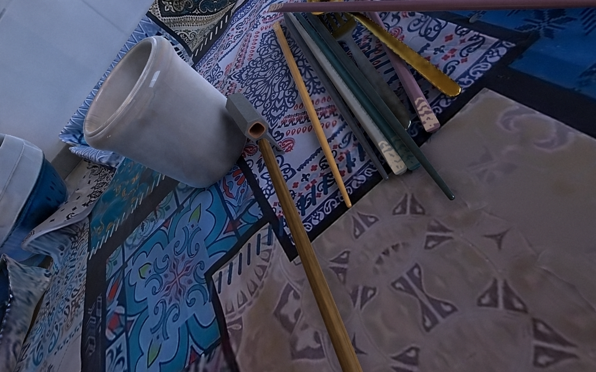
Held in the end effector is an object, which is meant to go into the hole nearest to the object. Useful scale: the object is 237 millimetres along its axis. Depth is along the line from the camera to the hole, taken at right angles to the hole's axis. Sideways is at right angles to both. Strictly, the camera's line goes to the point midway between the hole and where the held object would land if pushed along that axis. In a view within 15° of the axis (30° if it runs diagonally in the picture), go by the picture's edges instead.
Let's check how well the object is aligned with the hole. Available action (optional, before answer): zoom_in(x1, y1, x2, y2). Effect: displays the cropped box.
zoom_in(220, 90, 320, 190)
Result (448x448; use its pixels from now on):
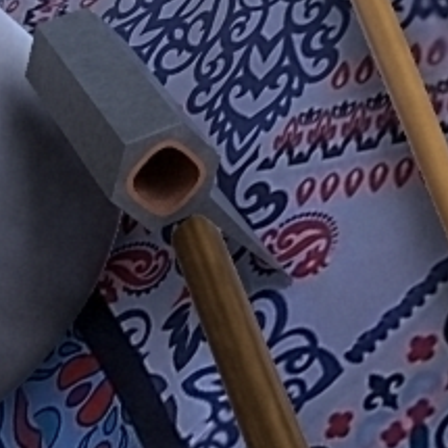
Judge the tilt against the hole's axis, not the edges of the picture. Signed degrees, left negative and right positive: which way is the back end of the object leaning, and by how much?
-9°
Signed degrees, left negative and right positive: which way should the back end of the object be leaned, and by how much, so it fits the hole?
+9°
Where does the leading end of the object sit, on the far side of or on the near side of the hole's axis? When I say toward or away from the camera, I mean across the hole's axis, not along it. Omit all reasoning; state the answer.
Far side
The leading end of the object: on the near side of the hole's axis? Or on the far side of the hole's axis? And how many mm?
9 mm to the far side
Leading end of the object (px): [194, 233]
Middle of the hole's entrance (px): [166, 178]
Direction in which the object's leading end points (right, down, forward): [-0.30, -0.67, 0.68]
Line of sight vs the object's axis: 36°
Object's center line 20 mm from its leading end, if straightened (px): [244, 301]
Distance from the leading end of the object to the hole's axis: 9 mm
